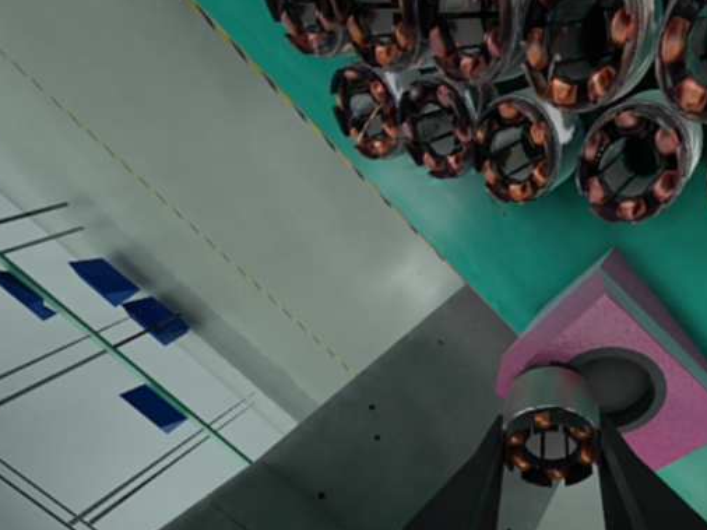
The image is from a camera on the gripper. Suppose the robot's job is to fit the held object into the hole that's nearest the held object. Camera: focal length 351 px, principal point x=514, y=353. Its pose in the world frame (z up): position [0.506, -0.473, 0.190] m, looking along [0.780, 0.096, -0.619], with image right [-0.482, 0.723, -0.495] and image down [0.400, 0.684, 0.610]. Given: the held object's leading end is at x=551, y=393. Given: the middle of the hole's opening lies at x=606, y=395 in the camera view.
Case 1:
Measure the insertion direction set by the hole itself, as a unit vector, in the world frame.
[0.38, -0.21, -0.90]
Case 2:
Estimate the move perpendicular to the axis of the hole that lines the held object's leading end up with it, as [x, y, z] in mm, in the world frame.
[-12.4, 24.7, -11.2]
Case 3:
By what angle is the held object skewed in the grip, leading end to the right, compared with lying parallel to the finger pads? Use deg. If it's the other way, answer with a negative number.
1
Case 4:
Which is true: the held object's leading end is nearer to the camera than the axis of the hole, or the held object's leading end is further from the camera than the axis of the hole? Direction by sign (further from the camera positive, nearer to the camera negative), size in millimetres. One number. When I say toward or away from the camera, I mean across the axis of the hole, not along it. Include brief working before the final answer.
Leading end at x=551, y=393, hole at x=606, y=395
Gap along the axis ≈ 6.7 mm
Pushed straight in, it lands at x=551, y=385
Its miss has a component of 13.0 px nearer to the camera
Scale that way ≈ 1.49 px/mm
Offset = 13.0 / 1.49 = 8.7 mm
Answer: -8.7
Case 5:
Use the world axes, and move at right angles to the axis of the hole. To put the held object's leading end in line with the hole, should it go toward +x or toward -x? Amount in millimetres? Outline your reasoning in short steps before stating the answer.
Move to the right ≈ 28.5 mm, along [-0.64, 0.64, -0.43]
Move further from the camera ≈ 8.7 mm, along [0.67, 0.74, 0.11]
x: 28.5 × -0.64 + 8.7 × 0.67 = -12.4 mm
Answer: -x, 12.4 mm
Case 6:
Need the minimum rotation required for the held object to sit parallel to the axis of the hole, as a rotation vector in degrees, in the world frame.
[1, 0, 1]
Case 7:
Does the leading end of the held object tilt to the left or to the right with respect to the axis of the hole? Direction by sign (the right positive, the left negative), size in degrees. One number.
-1
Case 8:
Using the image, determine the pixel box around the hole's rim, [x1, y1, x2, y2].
[560, 356, 655, 428]
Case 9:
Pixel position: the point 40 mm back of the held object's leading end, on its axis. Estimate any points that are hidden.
x=550, y=455
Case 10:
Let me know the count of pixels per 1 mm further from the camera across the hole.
1.5
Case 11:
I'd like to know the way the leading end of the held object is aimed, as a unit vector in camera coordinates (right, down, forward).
[0.09, -0.56, 0.83]
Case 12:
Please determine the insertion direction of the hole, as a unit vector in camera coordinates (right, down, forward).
[0.11, -0.54, 0.84]
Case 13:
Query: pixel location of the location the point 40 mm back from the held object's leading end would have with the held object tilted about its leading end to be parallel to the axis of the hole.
x=549, y=454
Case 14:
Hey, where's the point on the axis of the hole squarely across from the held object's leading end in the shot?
x=608, y=403
